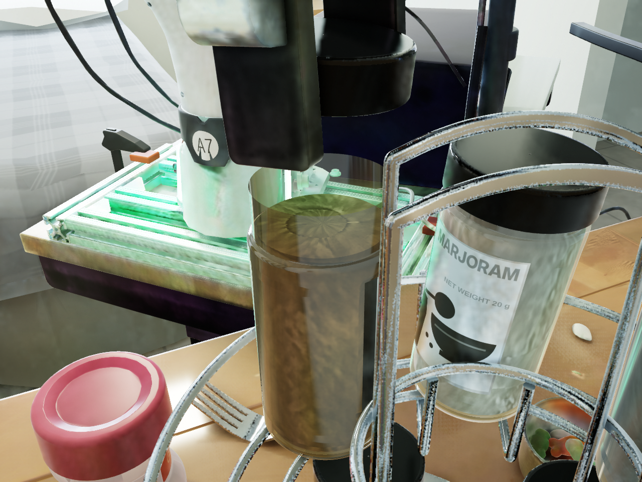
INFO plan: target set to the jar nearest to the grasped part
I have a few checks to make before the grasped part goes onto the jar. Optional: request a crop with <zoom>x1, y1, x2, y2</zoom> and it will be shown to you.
<zoom>120, 0, 460, 340</zoom>
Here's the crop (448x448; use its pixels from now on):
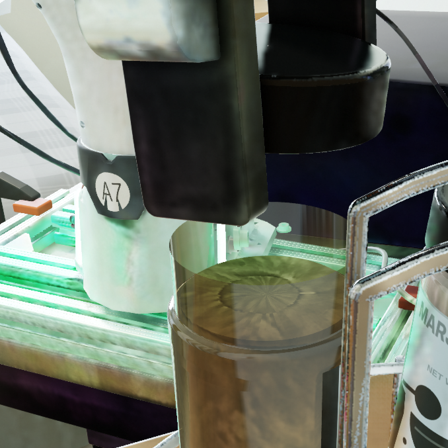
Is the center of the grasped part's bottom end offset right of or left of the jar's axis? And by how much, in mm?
0.4 mm right
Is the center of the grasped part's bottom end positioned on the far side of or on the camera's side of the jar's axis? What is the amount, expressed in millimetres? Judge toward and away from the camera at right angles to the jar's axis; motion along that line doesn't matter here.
0.1 mm to the camera's side
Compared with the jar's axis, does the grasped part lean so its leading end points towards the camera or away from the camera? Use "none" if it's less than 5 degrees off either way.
none
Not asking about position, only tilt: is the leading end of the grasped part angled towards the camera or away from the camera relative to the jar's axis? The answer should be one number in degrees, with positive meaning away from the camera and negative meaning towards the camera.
0.7
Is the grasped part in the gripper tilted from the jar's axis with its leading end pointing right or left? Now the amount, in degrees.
5.1 degrees left
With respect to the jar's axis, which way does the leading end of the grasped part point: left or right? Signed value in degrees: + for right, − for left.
-5.1
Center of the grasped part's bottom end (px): (264, 113)
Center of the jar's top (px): (266, 293)
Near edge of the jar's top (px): (267, 339)
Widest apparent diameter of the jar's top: 173 px
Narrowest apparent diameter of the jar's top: 84 px
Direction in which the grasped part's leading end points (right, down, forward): [-0.07, 0.85, 0.51]
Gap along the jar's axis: 39.1 mm
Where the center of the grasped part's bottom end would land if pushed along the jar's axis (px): (268, 293)
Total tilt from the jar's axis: 5.1 degrees
